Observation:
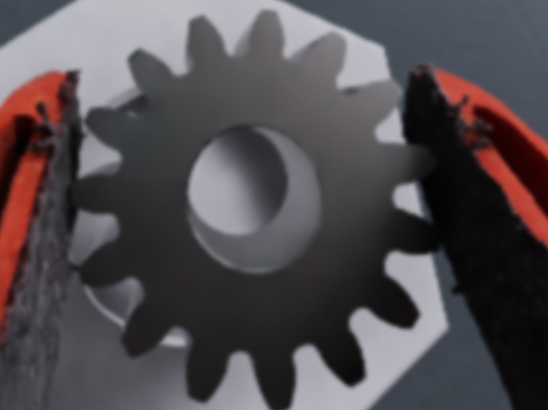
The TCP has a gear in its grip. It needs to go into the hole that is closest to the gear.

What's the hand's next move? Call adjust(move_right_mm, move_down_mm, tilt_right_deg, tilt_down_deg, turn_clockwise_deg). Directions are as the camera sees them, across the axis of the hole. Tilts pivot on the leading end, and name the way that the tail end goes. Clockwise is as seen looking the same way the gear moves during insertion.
adjust(-4.0, 1.6, 6, -9, 0)
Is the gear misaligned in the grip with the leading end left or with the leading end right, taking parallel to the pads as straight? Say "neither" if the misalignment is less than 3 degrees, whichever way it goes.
neither
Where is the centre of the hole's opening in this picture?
(188, 200)
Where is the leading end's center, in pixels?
(236, 178)
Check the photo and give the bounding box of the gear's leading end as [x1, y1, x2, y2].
[94, 33, 380, 339]
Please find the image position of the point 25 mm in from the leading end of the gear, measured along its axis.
(254, 196)
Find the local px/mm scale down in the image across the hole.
6.1
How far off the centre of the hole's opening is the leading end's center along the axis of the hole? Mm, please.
Can't tell exactly when looking along the axis: roughly 20 to 35 mm. A side view would settle it.
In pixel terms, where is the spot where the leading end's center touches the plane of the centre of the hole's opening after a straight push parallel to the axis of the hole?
(210, 190)
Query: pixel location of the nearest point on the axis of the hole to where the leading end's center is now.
(209, 190)
